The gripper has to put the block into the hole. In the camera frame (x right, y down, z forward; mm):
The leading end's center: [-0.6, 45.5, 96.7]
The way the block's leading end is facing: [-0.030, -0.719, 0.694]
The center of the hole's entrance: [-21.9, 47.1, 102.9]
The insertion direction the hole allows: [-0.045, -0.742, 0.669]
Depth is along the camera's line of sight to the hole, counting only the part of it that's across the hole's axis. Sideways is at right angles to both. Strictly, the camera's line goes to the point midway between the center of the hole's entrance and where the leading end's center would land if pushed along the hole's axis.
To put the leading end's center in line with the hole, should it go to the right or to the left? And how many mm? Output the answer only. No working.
left, 20.5 mm
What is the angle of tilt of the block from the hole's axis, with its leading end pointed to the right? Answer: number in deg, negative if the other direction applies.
1
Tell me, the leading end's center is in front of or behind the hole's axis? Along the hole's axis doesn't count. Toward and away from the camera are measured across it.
in front
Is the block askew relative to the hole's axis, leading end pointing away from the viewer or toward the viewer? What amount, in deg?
away, 2°
